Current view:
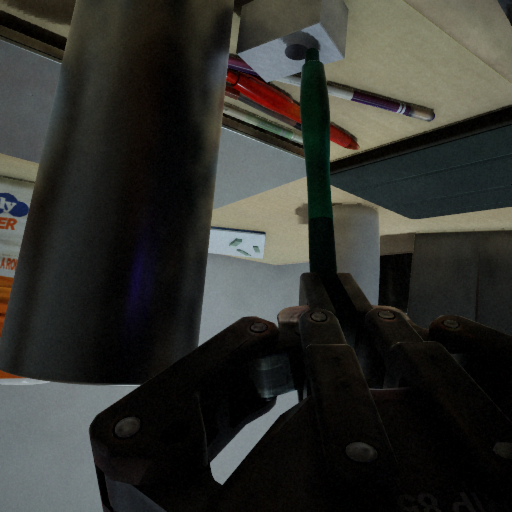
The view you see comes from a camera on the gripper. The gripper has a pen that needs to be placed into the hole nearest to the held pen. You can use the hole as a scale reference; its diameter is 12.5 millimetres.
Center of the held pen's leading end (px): (311, 51)
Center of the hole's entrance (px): (296, 52)
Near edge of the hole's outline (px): (297, 44)
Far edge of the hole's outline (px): (296, 60)
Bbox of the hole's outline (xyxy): [284, 44, 309, 60]
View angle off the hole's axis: 54 deg
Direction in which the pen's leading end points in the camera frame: [-0.01, -0.97, 0.24]
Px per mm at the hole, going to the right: 2.0
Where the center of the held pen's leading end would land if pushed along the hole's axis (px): (312, 49)
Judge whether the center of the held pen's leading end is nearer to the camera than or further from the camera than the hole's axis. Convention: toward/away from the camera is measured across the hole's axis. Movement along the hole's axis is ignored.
Nearer
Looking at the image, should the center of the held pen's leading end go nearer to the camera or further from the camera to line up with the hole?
Further
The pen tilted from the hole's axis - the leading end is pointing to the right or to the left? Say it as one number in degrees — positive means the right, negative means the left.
-7
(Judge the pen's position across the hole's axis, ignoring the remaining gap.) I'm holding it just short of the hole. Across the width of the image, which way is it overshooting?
To the right.
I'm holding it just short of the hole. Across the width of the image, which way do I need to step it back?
To the left.
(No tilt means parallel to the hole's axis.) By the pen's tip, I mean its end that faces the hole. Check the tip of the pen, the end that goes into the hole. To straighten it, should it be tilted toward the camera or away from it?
Toward the camera
